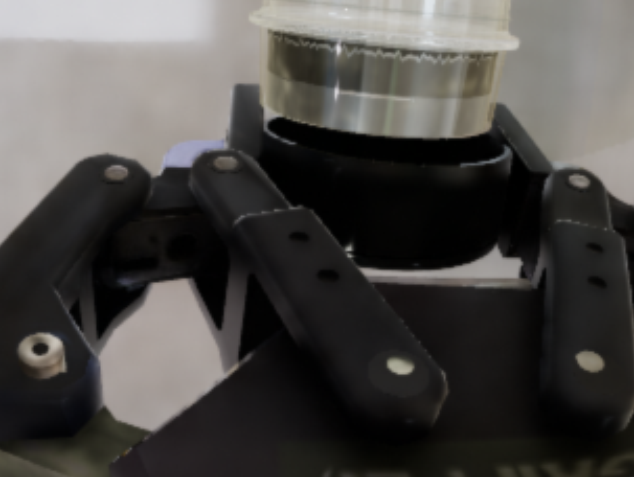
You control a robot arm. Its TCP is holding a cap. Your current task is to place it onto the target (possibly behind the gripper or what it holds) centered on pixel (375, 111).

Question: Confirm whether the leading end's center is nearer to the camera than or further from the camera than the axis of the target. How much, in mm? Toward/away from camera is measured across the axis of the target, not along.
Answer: Hard to tell from this view: somewhere between 6 mm nearer and 5 mm further. A closer look or another angle would help.
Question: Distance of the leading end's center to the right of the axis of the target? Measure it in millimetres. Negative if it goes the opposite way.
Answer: 3
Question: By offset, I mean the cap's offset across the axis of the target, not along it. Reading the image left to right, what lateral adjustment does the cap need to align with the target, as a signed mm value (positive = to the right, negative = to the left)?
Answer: -3 mm
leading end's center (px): (386, 134)
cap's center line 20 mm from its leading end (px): (375, 222)
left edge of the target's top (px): (260, 98)
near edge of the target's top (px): (371, 135)
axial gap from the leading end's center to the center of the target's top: 5 mm
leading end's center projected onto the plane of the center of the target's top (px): (389, 110)
